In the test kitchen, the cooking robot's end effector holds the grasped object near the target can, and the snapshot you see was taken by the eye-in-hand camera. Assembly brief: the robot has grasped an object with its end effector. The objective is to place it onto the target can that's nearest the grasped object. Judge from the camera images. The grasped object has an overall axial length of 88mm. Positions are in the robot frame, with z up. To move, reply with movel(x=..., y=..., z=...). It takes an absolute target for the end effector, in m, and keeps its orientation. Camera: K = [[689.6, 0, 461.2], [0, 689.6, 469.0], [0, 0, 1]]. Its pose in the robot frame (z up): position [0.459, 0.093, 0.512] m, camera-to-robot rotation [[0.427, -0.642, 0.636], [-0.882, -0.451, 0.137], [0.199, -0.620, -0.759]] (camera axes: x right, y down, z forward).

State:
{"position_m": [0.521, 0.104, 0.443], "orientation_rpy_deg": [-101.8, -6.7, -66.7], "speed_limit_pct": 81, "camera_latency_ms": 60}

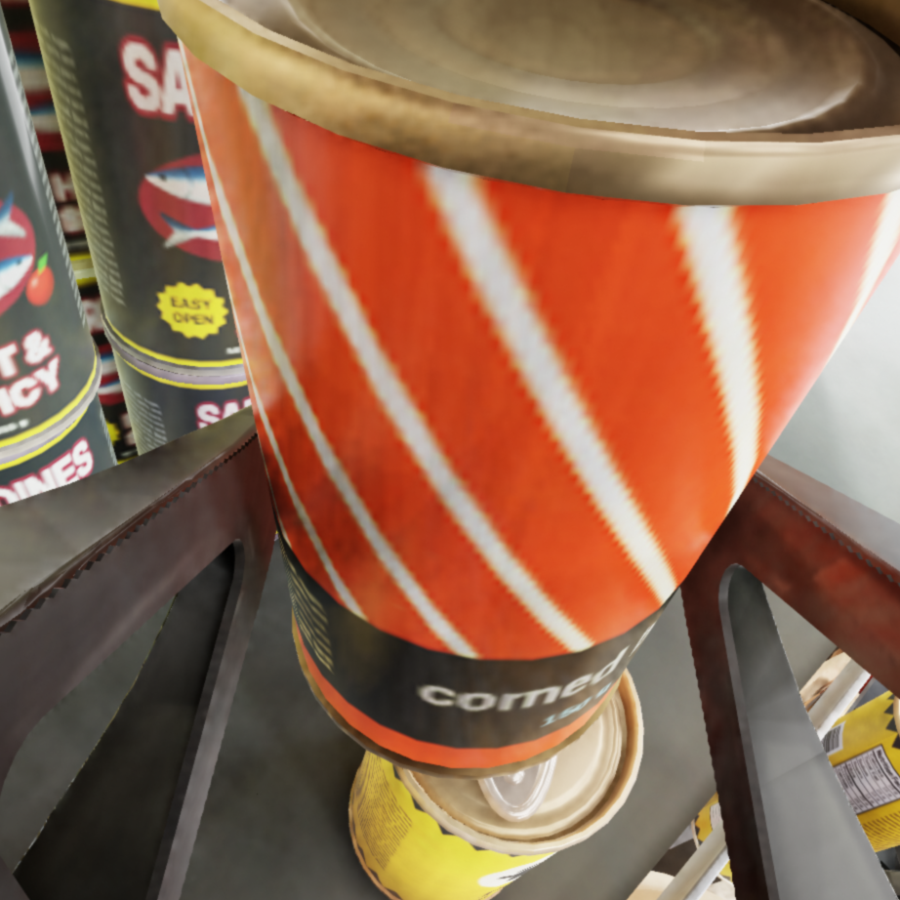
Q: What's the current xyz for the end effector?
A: [0.521, 0.104, 0.443]
